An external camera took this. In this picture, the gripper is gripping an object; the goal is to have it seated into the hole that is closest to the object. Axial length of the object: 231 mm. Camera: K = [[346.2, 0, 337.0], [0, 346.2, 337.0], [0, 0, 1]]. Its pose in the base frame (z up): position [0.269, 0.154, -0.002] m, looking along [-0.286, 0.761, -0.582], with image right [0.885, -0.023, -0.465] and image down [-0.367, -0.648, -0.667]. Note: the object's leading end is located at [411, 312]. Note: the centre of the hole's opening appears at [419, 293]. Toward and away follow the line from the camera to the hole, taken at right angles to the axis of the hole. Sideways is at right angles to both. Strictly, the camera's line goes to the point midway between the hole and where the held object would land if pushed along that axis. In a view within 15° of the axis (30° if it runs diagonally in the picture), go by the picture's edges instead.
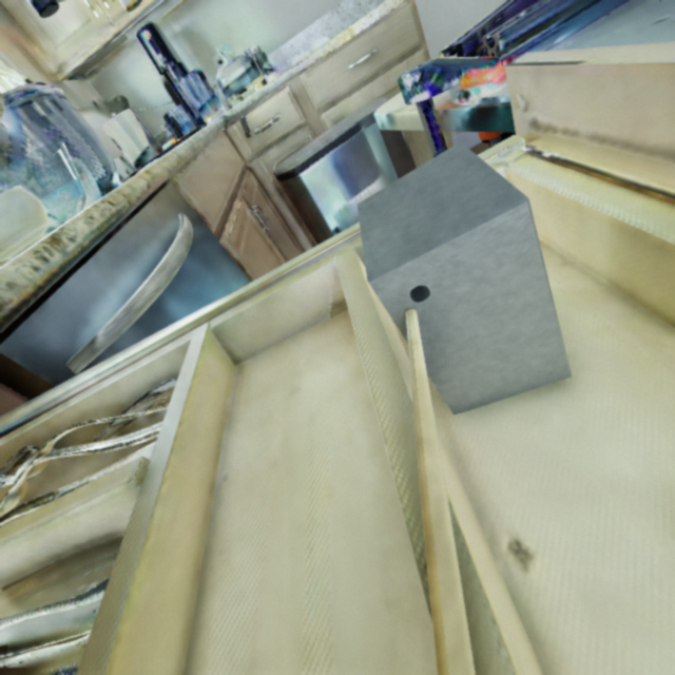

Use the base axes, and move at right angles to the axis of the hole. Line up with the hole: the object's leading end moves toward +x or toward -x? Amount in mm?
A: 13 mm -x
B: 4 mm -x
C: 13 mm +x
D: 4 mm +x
D
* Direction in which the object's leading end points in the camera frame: [0.03, -0.81, 0.59]
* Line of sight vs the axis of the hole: 36 degrees
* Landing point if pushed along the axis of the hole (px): [410, 309]
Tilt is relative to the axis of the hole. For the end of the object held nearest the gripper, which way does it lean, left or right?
left
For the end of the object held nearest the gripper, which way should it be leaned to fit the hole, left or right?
right
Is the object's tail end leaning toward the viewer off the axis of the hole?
No
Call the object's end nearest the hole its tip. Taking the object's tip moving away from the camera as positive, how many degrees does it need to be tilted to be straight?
11°
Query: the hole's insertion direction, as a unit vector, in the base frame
[0.02, 1.00, 0.00]
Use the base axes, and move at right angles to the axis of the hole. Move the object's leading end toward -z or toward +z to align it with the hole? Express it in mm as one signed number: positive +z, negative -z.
4
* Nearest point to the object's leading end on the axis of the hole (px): [420, 297]
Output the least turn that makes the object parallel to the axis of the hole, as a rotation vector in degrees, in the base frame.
[-10, 0, 8]
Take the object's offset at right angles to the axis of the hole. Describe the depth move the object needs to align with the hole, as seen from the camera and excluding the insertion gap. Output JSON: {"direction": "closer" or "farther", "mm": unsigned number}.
{"direction": "closer", "mm": 4}
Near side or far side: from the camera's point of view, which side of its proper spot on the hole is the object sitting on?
Far side
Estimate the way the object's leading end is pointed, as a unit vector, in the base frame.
[0.15, 0.97, 0.18]
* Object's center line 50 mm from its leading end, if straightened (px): [461, 493]
